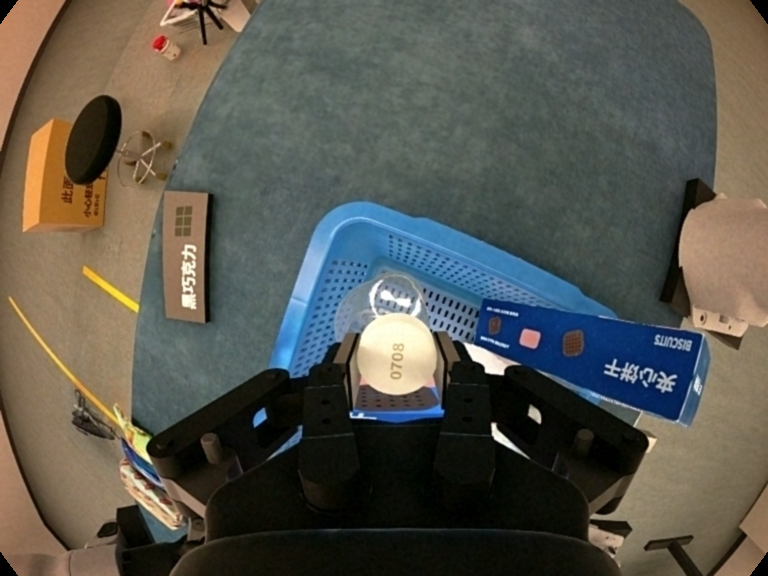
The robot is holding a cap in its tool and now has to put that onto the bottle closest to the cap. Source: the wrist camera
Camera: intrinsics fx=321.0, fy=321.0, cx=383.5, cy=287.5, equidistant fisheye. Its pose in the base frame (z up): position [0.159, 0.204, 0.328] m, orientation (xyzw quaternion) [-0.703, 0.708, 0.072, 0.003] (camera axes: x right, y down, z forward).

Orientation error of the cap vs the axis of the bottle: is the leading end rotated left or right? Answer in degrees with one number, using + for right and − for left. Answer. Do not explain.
-7
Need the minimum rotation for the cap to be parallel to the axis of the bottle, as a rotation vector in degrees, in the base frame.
[-4, 8, 0]
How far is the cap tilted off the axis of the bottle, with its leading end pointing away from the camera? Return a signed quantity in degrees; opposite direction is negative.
-6
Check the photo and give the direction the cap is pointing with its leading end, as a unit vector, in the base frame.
[0.13, 0.07, -0.99]
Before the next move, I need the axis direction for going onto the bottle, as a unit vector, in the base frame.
[0.00, 0.00, -1.00]
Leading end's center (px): (396, 346)
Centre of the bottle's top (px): (374, 343)
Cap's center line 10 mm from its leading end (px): (397, 355)
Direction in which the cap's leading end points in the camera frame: [0.03, -0.23, 0.97]
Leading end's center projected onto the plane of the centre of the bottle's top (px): (397, 344)
